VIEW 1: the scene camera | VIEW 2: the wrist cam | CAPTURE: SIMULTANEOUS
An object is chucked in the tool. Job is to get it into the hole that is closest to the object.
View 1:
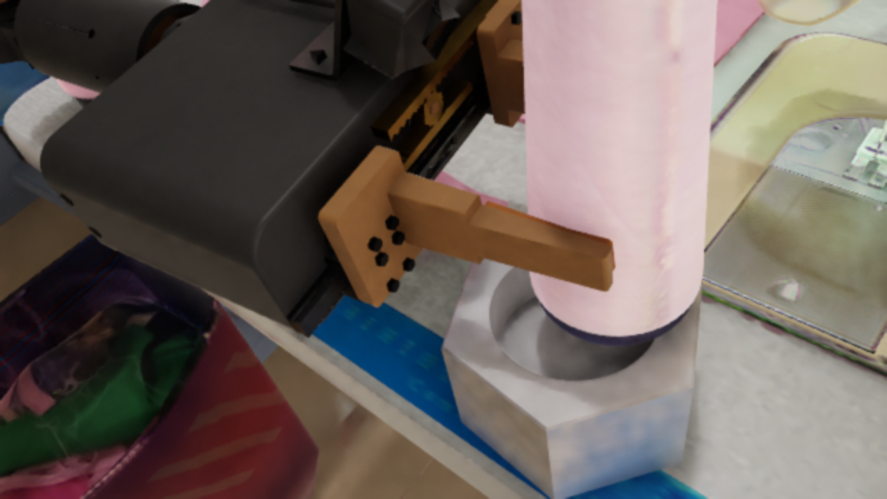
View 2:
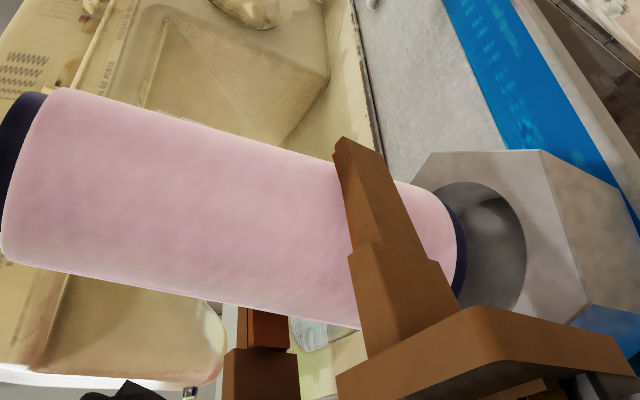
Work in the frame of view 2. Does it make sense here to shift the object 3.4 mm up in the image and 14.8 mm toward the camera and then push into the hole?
Yes. It's already straight, so go ahead.
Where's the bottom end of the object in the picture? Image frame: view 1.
(613,283)
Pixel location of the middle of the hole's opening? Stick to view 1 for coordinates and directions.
(573,308)
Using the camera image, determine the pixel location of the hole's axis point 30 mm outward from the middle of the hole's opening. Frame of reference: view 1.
(569,239)
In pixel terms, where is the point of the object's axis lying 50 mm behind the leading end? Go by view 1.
(614,158)
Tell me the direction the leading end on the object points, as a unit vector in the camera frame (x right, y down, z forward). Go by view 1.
[0.16, 0.67, 0.72]
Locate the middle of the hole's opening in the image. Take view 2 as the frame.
(448,259)
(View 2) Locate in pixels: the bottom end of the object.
(412,261)
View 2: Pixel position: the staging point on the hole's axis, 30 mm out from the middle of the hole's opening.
(373,241)
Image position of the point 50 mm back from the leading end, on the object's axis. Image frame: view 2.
(283,231)
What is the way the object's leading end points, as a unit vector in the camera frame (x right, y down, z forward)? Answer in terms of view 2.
[0.85, 0.25, 0.47]
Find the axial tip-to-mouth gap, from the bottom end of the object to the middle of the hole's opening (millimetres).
0.8 mm
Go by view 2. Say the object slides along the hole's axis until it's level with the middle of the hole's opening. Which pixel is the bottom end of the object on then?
(414,262)
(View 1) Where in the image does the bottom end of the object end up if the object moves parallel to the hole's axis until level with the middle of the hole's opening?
(613,284)
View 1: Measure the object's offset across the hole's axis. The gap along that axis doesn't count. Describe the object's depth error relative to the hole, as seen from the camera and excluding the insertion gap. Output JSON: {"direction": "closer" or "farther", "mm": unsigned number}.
{"direction": "farther", "mm": 9.2}
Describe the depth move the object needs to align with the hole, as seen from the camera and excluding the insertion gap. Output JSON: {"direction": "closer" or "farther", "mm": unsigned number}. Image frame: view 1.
{"direction": "closer", "mm": 9.2}
